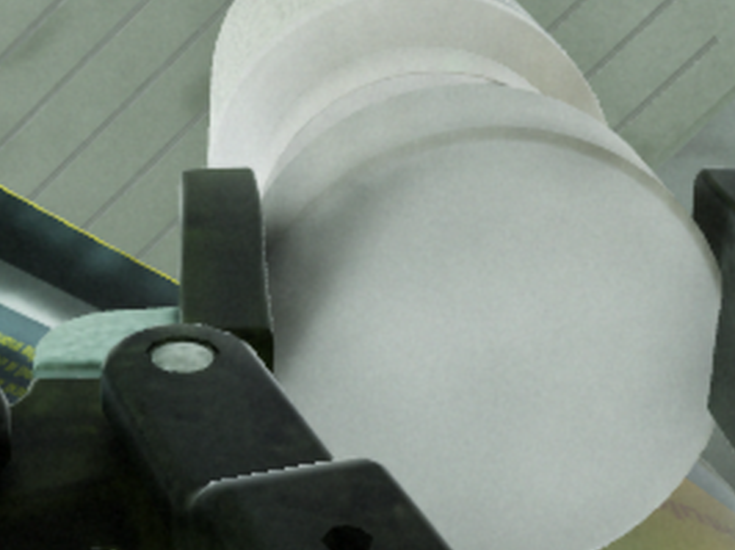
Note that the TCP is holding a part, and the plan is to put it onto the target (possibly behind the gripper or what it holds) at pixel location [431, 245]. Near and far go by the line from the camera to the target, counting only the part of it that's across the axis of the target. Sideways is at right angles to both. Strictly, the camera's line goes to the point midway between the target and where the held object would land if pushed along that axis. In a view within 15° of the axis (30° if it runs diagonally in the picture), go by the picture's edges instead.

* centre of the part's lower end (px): (457, 300)
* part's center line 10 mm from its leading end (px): (475, 341)
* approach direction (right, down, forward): [0.04, -0.20, 0.98]
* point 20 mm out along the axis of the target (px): (455, 305)
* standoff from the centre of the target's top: 18.8 mm
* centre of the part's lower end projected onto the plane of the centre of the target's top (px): (435, 244)
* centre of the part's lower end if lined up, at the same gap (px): (453, 301)
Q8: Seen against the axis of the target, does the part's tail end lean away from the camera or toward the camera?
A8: away
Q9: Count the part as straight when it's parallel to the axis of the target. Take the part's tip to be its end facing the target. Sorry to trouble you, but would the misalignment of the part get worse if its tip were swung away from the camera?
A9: No
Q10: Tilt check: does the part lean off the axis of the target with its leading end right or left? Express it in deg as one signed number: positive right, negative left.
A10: -1
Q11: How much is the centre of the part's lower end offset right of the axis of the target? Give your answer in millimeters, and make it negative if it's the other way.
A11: 0.4
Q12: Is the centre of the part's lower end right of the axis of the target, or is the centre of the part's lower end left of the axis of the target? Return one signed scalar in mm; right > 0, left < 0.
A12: 0.4
